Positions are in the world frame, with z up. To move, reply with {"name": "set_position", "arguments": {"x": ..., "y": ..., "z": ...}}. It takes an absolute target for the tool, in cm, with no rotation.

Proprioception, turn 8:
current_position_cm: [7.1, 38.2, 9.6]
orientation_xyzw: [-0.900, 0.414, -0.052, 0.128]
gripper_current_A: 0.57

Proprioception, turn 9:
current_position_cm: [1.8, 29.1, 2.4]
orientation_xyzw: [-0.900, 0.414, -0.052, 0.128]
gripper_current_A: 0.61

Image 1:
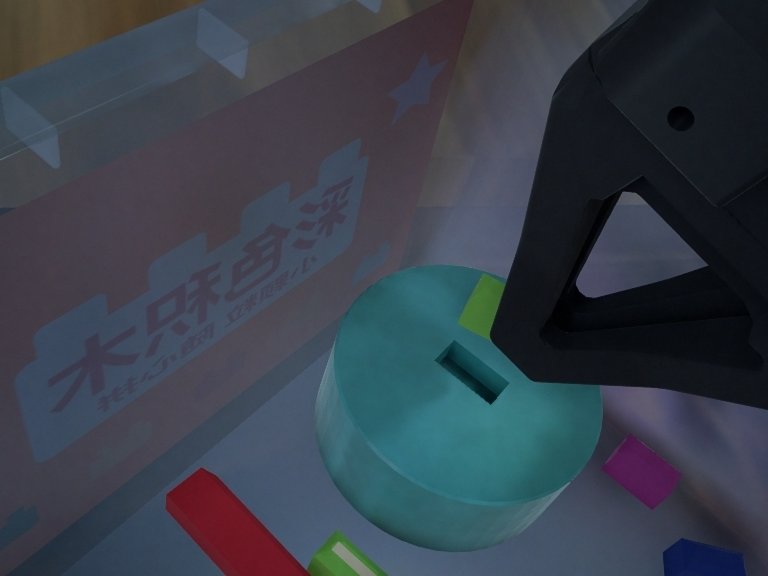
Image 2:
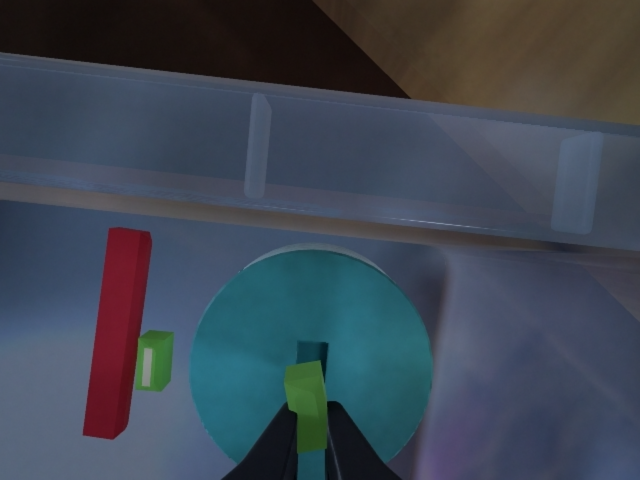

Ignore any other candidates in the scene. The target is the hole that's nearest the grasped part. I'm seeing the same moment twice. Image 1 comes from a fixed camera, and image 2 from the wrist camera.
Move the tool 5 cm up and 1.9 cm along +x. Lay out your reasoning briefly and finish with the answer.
Now at [1.8, 29.1, 2.4]
Move by [1.9, 0.0, 5.0]
x: 1.8 + 1.9 = 3.7
y: 29.1 + 0.0 = 29.1
z: 2.4 + 5.0 = 7.4
So: {"name": "set_position", "arguments": {"x": 3.7, "y": 29.1, "z": 7.4}}
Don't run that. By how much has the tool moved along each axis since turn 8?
[-5.3, -9.1, -7.2]
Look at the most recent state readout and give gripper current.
0.61 A
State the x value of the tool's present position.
1.8 cm
